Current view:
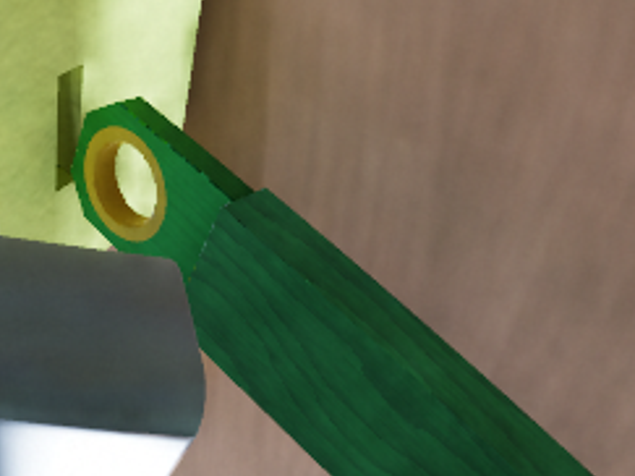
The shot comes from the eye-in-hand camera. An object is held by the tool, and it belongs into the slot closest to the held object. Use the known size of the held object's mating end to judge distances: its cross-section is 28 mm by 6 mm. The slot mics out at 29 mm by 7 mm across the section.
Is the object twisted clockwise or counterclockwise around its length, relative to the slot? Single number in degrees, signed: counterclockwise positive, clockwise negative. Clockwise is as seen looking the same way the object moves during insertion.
-8
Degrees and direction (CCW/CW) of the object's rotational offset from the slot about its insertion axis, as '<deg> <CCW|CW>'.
8 CW
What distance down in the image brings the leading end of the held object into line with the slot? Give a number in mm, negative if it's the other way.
0.6
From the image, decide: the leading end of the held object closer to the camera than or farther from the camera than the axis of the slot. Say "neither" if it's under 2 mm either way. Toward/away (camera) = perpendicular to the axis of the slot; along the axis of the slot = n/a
Closer
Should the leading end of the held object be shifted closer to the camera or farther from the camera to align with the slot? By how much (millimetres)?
Farther, 3.0 mm
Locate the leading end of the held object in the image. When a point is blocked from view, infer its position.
(88,138)
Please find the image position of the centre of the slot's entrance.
(68,130)
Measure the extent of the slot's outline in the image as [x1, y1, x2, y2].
[55, 63, 83, 192]
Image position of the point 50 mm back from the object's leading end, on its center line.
(273,308)
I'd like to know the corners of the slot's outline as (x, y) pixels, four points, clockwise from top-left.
(58,75), (83,63), (78,178), (55,192)
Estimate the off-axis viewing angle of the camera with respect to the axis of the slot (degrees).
55°
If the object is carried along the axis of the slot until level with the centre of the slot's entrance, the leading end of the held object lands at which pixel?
(62,123)
